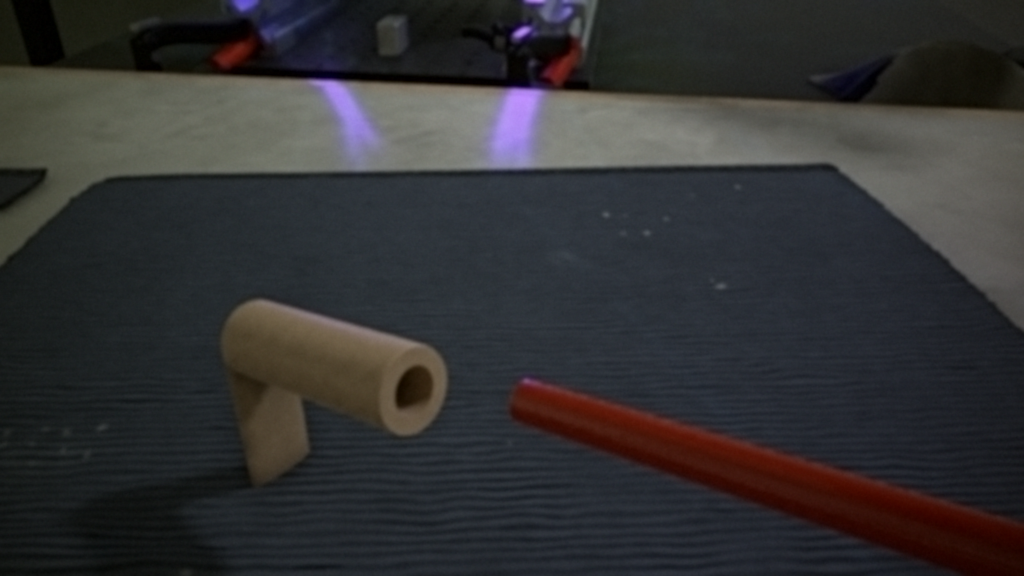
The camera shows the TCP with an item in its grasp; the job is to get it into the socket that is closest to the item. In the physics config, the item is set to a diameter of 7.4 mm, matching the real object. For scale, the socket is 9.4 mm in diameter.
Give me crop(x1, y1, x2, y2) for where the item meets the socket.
crop(360, 176, 760, 576)
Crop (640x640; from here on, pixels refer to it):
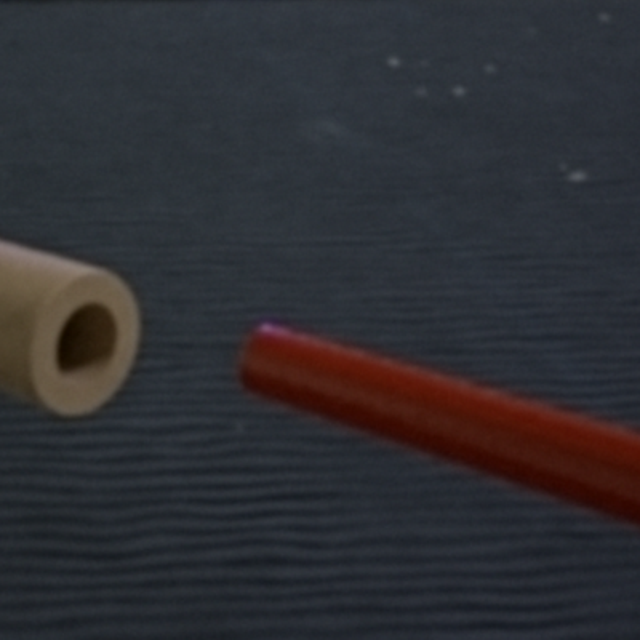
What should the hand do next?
Move the item 4 mm down in the image and 4 mm closer to the camera. Then guide it straight in.
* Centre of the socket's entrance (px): (87, 343)
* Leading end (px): (261, 360)
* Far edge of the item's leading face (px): (280, 367)
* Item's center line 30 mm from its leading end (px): (525, 444)
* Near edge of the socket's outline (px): (58, 334)
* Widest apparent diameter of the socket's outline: 85 px
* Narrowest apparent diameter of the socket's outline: 58 px
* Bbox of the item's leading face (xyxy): [238, 325, 283, 395]
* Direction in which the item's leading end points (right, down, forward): [-0.77, -0.16, 0.62]
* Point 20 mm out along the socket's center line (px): (223, 389)
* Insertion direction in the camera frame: [-0.76, -0.15, 0.63]
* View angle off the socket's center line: 46°
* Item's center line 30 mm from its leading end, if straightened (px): (525, 441)
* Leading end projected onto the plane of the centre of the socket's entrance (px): (119, 316)
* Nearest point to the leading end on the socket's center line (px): (230, 391)
